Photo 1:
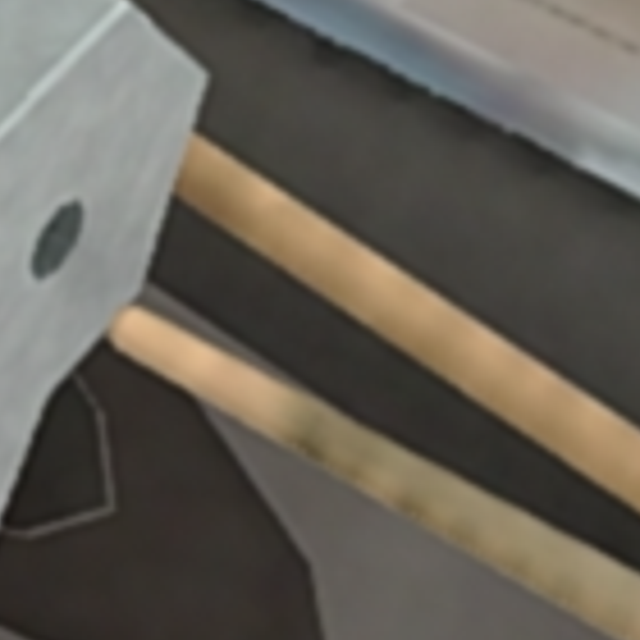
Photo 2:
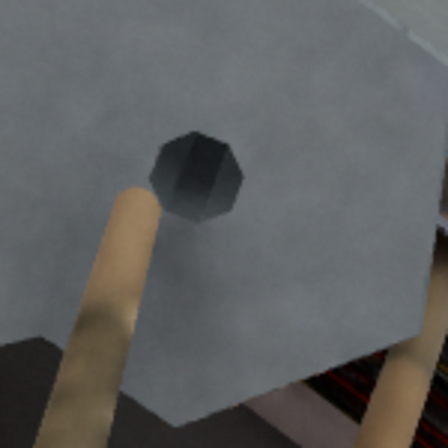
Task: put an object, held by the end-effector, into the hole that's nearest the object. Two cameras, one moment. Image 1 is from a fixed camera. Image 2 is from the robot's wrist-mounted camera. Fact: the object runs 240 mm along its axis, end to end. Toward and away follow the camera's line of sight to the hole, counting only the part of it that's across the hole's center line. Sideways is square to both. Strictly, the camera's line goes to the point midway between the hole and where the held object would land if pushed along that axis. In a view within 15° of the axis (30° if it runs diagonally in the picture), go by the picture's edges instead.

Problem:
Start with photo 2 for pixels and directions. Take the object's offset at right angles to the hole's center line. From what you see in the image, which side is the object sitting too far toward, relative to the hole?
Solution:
The left

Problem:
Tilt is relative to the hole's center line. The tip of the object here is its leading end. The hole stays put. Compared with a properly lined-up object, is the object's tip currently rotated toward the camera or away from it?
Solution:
The tip is rotated 12° toward the camera.

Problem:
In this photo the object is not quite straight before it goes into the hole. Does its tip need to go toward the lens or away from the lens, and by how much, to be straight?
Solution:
Away from the lens, 12°
